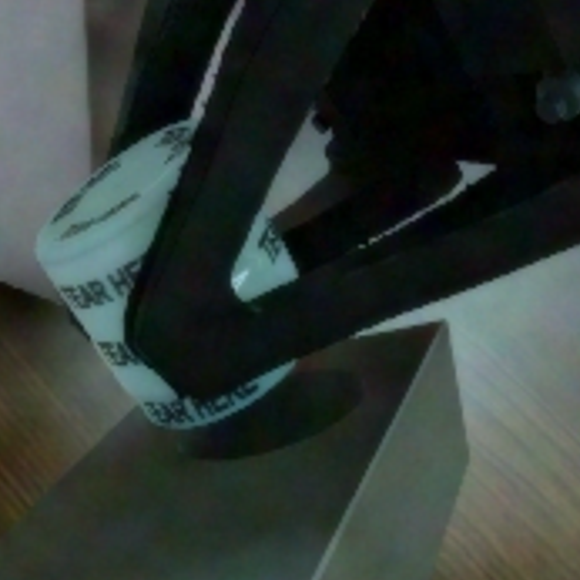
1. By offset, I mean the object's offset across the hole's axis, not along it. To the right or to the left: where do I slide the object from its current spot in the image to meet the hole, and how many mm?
To the right, 4 mm
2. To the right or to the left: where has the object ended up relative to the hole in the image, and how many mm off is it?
To the left, 4 mm
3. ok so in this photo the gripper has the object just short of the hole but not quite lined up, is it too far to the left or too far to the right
too far to the left
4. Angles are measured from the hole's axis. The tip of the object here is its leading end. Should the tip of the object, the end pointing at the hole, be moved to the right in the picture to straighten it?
No
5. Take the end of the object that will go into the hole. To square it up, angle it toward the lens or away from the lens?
Toward the lens
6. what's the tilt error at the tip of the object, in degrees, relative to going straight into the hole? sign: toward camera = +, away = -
-11°
